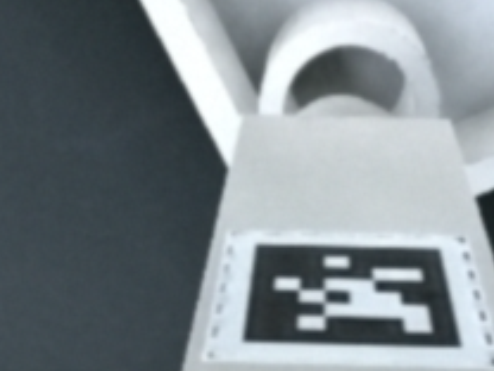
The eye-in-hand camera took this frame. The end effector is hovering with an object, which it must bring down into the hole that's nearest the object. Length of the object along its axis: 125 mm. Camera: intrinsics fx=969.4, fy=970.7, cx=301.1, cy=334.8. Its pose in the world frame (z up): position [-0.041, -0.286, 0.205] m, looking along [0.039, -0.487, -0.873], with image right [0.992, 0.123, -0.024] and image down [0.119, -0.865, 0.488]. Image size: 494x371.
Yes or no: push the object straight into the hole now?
No. Tilt the object's tail end 2° nearer to the camera, pivoting on its leading end. Move the object 2.0 mm to the right and 3.2 mm nearer to the camera. Then slide it straight in.
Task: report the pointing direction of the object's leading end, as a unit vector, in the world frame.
[-0.01, 0.04, -1.00]
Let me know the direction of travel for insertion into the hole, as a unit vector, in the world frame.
[0.00, 0.00, -1.00]
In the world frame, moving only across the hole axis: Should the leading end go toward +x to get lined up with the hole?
Yes
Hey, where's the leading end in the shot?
(339, 150)
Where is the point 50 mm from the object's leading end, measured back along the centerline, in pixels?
(343, 289)
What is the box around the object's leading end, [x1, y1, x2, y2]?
[282, 93, 397, 203]
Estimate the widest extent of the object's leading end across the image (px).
116 px
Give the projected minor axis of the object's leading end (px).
110 px
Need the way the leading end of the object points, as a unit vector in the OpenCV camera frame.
[0.02, -0.53, 0.85]
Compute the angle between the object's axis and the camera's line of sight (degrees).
21°
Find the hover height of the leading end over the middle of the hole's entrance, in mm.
10.4 mm
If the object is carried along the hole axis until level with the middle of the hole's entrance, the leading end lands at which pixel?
(339, 131)
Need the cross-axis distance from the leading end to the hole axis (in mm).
3.8 mm
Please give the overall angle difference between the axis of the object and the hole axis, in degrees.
3°
